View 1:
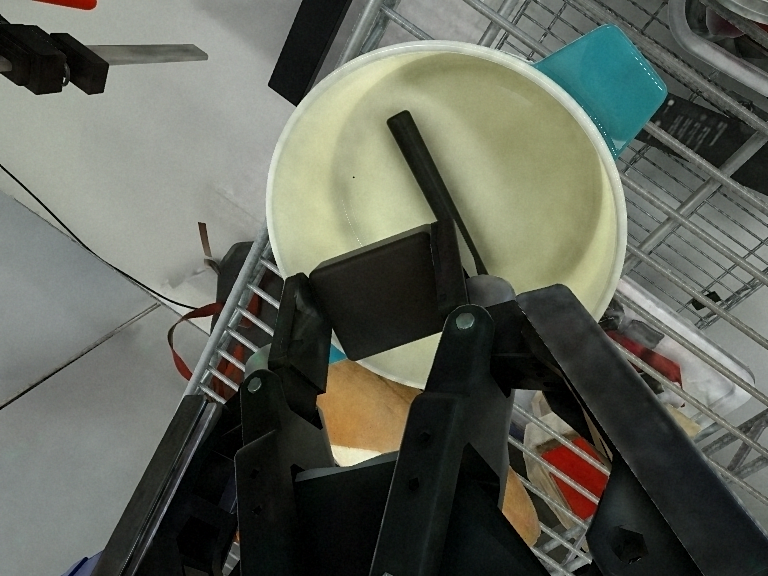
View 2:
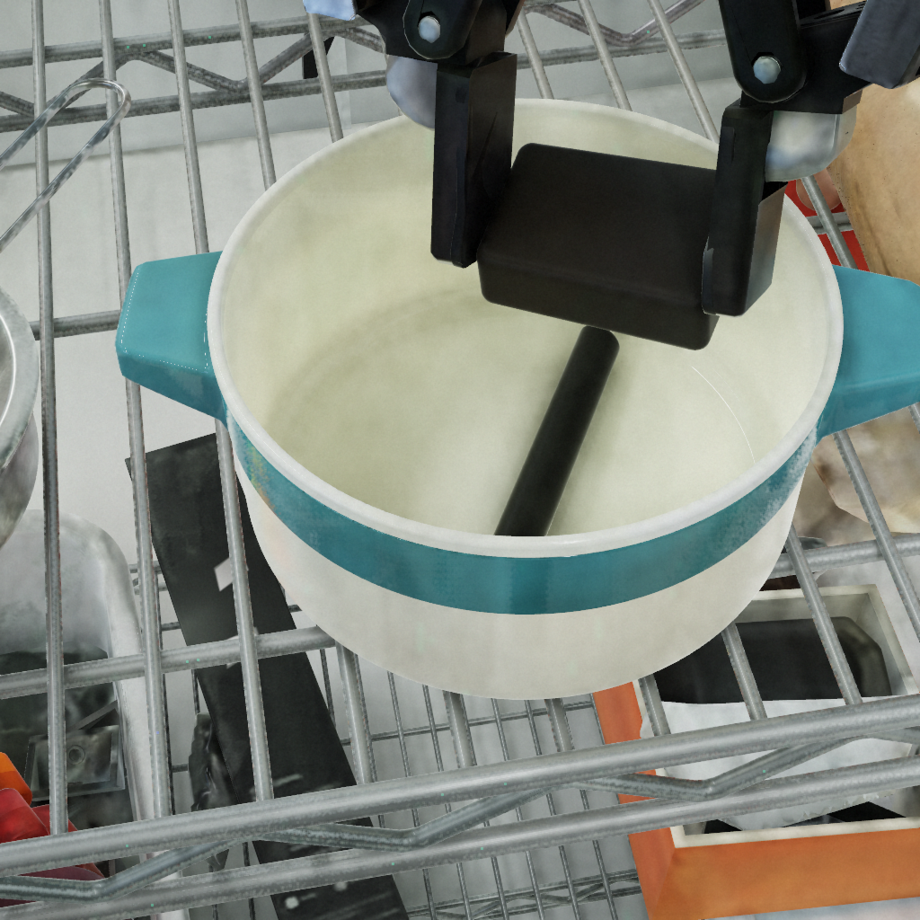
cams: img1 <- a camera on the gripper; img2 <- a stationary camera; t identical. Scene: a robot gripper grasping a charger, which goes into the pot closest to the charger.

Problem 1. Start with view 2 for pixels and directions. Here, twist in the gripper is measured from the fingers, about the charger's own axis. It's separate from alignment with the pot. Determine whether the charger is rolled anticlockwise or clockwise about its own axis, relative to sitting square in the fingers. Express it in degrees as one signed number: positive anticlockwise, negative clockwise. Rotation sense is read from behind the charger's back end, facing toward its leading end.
+1
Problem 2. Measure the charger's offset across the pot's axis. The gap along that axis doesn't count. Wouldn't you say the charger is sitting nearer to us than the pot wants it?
No
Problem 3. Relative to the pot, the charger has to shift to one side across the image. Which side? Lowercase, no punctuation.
left
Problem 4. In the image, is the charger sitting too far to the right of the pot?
Yes
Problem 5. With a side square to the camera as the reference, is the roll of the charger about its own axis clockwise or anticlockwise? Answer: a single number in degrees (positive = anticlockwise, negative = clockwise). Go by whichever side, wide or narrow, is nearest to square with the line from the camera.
-20
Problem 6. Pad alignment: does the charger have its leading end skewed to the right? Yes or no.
no
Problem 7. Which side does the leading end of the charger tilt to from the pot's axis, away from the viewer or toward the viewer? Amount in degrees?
away, 1 degree
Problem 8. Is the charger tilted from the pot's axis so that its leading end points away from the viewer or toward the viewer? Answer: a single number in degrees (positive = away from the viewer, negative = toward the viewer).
+1
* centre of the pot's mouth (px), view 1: x=425, y=244
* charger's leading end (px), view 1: x=395, y=285
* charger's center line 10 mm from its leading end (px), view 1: x=387, y=295
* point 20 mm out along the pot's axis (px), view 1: x=409, y=268
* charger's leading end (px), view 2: x=614, y=267
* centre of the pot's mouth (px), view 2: x=525, y=295
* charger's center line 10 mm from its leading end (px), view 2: x=612, y=230
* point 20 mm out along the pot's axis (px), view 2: x=527, y=218
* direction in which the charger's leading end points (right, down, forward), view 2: [0.10, 0.63, 0.77]
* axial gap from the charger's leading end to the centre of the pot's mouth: 4.5 mm
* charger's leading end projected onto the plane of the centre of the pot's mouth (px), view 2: x=613, y=284
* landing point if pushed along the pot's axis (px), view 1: x=398, y=279
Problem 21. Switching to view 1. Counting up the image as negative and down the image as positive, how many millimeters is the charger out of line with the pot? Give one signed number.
+14.9 mm
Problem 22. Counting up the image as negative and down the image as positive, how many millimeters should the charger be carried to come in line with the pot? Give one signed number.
-14.9 mm
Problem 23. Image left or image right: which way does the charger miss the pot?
Image left
